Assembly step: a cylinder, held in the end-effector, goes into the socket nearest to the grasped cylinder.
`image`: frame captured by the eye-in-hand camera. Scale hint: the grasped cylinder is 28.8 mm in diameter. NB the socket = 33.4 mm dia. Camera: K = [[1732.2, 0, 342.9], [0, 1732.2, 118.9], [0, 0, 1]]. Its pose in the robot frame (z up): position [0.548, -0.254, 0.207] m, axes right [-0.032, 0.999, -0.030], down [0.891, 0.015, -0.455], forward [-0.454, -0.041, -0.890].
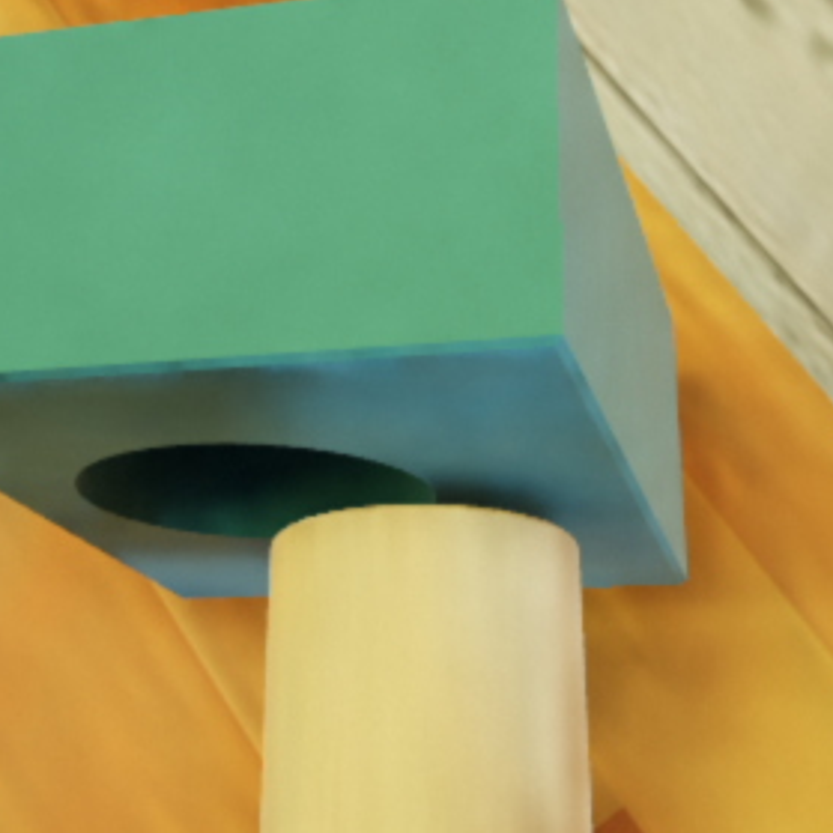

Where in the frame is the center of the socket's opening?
[255, 495]

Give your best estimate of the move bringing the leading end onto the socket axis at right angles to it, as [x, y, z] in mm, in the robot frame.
[0.0, -15.7, 4.9]

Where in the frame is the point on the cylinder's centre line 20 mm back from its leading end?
[425, 768]

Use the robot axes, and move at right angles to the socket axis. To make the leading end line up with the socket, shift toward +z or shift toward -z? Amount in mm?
+z, 5 mm

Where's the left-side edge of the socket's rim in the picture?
[76, 489]

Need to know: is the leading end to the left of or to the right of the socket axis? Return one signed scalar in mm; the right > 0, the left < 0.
+16

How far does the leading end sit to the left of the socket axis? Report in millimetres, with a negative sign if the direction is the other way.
-16

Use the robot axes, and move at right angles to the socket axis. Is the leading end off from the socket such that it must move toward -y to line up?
yes

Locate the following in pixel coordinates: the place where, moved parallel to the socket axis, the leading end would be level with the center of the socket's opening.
[424, 512]

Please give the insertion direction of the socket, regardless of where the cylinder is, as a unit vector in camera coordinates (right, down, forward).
[0.03, -0.89, 0.45]

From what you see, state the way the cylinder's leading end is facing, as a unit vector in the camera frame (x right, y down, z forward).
[0.02, -0.88, 0.47]

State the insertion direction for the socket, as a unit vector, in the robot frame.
[-1.00, 0.00, 0.00]

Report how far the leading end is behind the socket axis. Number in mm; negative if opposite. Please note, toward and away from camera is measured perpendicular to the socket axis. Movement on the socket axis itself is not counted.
+4

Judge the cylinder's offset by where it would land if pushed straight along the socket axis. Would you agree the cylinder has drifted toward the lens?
No

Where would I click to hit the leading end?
[423, 543]

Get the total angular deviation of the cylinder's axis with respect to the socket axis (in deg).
1°
